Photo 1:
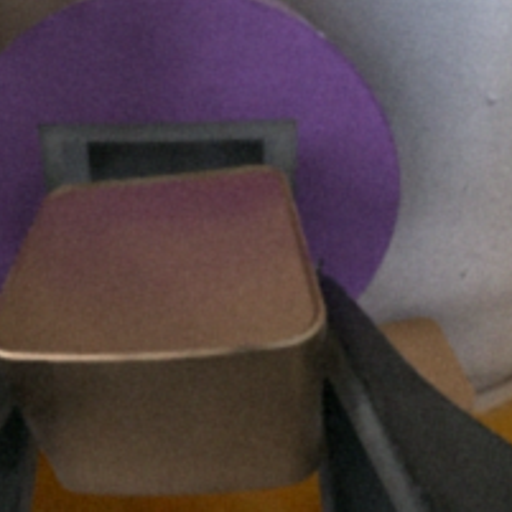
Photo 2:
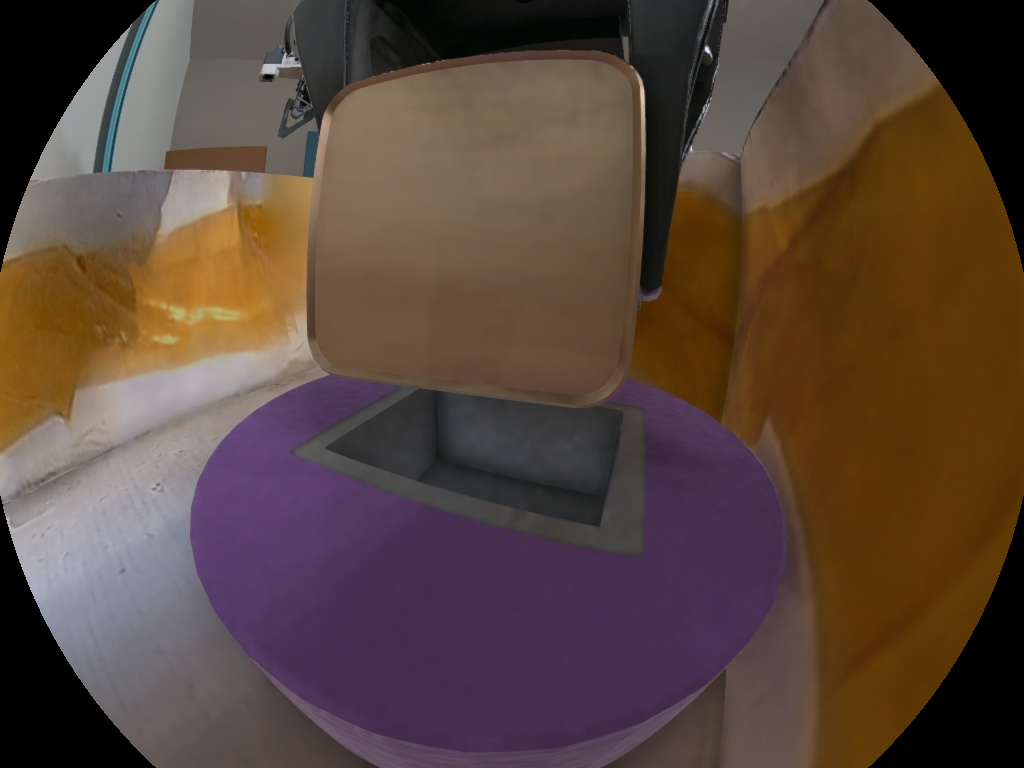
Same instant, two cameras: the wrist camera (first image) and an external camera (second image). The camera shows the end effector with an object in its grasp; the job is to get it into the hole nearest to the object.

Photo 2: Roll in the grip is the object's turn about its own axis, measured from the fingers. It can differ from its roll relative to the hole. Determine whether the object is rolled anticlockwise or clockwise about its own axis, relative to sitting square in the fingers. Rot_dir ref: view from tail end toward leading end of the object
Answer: anticlockwise
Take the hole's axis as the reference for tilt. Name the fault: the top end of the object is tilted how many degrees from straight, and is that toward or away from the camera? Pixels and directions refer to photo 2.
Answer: 4 degrees away from the camera
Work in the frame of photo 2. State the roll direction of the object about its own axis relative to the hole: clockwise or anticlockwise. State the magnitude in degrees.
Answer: 6° anticlockwise
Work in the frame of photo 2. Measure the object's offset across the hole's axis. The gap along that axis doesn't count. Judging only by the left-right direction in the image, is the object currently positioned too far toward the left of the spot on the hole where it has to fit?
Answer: Yes
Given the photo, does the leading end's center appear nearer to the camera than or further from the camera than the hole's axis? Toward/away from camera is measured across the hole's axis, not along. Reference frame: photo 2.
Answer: further
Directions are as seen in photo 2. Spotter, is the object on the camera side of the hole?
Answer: No
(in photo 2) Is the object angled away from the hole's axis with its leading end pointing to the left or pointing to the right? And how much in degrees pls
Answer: 0°
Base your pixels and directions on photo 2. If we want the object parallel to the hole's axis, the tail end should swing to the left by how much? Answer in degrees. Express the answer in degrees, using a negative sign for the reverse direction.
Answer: 0
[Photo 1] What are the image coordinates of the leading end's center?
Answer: (177, 253)
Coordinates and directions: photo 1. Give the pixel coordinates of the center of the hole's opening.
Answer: (170, 222)
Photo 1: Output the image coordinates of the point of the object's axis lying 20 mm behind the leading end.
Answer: (173, 319)
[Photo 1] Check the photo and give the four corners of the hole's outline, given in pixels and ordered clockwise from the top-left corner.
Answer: (58, 141), (276, 137), (270, 288), (79, 288)
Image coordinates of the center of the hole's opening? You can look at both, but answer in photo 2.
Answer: (492, 429)
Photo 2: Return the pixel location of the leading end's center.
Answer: (484, 364)
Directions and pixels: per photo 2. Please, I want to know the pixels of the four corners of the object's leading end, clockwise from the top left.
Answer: (315, 377), (426, 340), (600, 357), (607, 417)
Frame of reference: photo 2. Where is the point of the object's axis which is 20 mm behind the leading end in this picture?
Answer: (490, 251)
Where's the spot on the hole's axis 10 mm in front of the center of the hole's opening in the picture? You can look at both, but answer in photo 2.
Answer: (494, 378)
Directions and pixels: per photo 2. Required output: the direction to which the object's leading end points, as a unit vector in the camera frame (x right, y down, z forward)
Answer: [-0.06, 0.96, 0.26]
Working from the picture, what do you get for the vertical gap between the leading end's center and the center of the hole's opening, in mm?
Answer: 12.2
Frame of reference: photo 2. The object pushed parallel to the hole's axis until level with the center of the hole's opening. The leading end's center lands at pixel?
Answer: (482, 425)
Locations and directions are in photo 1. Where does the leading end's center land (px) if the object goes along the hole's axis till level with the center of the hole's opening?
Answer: (180, 224)
